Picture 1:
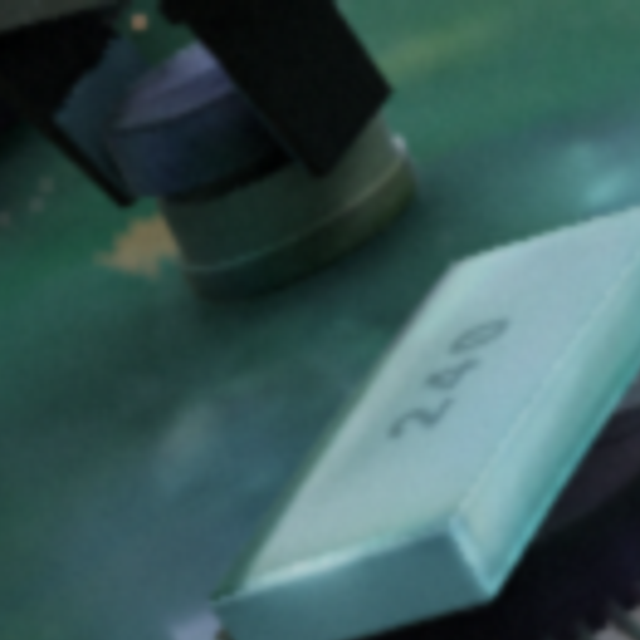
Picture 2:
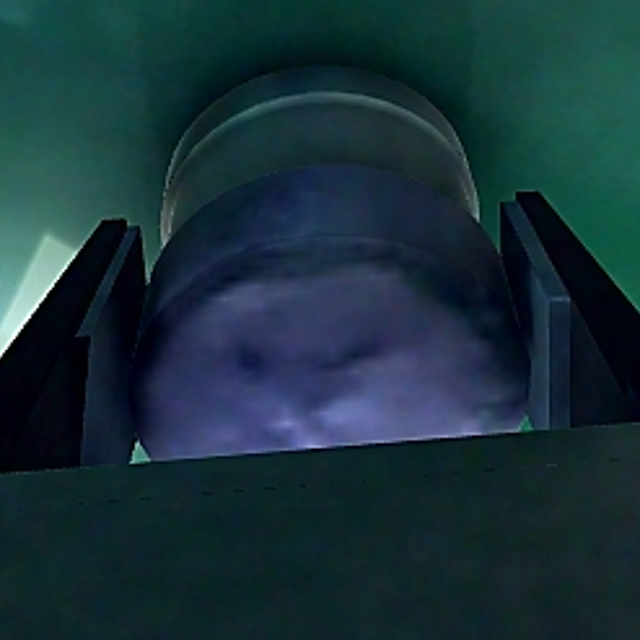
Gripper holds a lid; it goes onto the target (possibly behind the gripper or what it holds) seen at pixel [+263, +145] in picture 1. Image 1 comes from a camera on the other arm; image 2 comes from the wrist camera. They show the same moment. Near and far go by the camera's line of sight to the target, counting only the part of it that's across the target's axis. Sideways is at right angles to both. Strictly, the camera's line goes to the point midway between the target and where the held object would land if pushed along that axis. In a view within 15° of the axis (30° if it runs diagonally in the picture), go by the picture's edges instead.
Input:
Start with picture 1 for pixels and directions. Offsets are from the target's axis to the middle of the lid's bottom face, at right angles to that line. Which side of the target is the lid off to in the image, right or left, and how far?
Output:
Left, 2.1 mm
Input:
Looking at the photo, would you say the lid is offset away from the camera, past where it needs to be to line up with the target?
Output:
No
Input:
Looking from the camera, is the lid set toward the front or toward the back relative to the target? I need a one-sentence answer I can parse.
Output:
It is set toward the front.
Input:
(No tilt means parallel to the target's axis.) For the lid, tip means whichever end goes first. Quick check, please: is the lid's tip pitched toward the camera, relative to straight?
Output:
No
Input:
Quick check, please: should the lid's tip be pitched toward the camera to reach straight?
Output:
Yes
